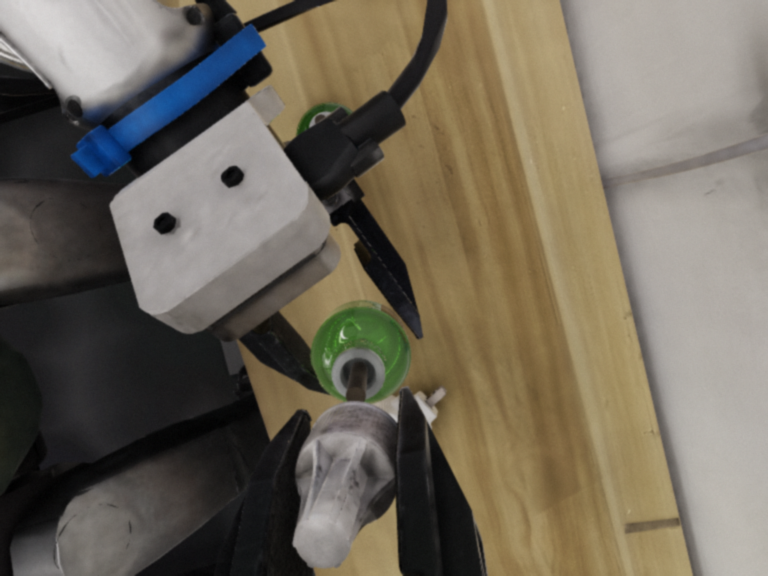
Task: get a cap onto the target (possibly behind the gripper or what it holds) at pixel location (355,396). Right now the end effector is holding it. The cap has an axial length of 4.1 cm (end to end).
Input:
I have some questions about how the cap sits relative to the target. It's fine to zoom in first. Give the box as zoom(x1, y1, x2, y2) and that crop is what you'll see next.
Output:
zoom(240, 350, 420, 530)
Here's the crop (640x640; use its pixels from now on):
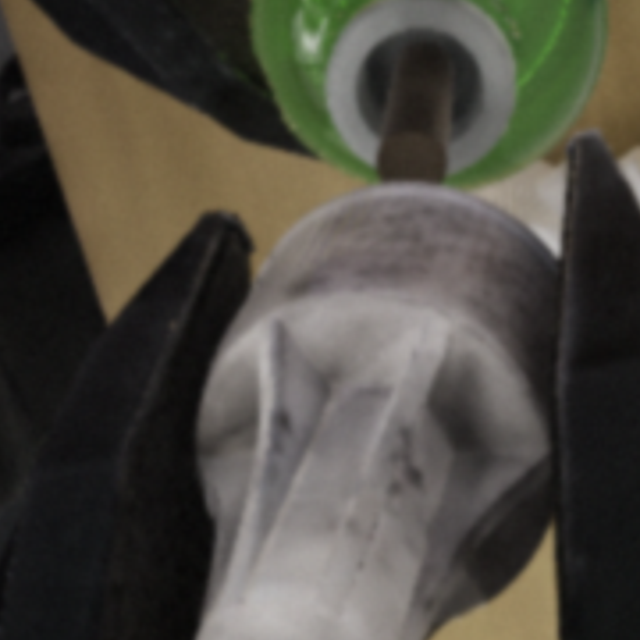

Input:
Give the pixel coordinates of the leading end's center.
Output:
(417, 346)

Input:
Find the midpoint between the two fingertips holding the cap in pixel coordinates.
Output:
(405, 217)

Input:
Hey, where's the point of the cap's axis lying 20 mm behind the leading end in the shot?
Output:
(364, 487)

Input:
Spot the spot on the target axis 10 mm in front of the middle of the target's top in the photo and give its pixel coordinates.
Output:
(407, 204)

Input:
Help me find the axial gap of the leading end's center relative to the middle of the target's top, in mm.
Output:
29.2

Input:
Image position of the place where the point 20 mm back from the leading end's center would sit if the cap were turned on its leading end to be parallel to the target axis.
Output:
(406, 480)

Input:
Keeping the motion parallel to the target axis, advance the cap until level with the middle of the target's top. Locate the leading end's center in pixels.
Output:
(428, 209)

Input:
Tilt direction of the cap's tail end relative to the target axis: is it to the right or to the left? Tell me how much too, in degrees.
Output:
8 deg left

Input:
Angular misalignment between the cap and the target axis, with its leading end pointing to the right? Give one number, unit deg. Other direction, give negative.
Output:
8

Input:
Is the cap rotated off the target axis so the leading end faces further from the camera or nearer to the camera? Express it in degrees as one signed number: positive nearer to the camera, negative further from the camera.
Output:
3

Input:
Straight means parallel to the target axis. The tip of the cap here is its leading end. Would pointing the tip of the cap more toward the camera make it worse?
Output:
Yes

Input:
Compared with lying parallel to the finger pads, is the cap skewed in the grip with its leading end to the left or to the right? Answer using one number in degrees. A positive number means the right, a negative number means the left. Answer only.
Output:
1

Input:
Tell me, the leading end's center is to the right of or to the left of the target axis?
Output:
Right

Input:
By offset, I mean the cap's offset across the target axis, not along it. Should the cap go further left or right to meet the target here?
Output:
left

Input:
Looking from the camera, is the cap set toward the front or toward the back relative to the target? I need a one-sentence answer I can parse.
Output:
It is set toward the back.

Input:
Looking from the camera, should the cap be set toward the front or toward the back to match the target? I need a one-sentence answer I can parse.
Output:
It should be set toward the front.
